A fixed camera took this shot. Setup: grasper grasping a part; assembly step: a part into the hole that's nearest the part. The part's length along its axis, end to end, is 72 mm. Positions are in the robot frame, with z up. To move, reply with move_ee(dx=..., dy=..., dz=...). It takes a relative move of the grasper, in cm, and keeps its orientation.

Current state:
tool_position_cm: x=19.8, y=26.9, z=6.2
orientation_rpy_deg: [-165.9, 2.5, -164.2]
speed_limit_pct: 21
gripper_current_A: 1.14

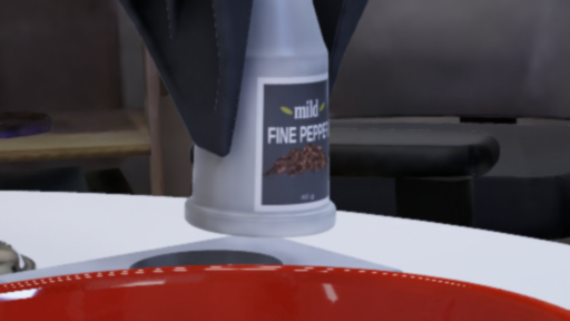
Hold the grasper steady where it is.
move_ee(dx=0.0, dy=0.0, dz=0.0)
